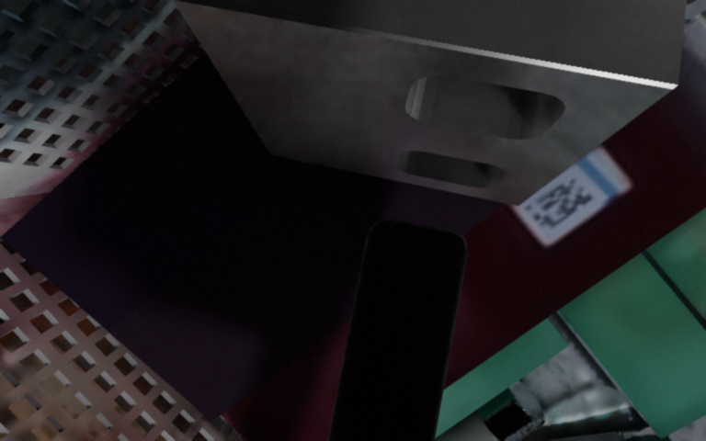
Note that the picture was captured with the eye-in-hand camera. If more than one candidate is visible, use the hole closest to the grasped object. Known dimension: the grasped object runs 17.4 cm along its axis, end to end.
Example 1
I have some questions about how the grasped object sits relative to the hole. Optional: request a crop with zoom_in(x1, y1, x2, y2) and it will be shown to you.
zoom_in(240, 20, 660, 440)
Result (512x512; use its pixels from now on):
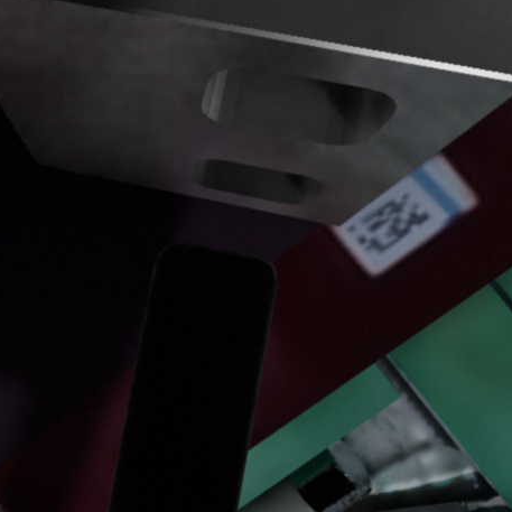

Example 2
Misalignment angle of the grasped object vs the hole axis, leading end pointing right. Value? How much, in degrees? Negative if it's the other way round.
-1

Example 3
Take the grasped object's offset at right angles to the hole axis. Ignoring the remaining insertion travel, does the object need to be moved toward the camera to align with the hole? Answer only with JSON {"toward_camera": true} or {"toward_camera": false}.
{"toward_camera": true}

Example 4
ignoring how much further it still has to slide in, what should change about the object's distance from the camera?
make it closer
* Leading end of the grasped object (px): (217, 251)
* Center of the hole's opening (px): (253, 182)
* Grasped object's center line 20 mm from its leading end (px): (199, 352)
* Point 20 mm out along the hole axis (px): (233, 283)
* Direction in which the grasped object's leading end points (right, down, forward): [0.21, -0.96, 0.19]
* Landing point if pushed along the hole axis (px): (230, 187)
